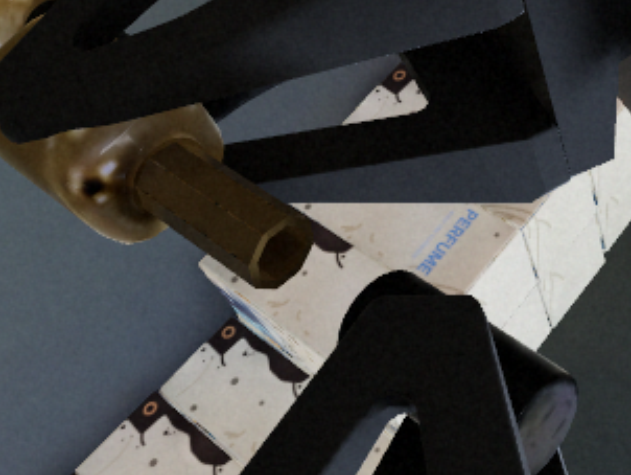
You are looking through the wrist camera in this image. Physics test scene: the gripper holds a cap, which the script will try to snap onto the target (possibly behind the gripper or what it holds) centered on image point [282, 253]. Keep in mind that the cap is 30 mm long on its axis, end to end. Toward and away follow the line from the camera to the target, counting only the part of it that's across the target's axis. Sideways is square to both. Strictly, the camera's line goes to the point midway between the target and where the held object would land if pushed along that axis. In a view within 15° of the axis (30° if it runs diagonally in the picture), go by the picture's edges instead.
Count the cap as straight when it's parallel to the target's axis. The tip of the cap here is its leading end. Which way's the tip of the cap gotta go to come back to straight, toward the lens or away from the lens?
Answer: Toward
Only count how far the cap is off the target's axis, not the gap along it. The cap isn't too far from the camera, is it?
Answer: Yes, it is.
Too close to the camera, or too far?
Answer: Too far.
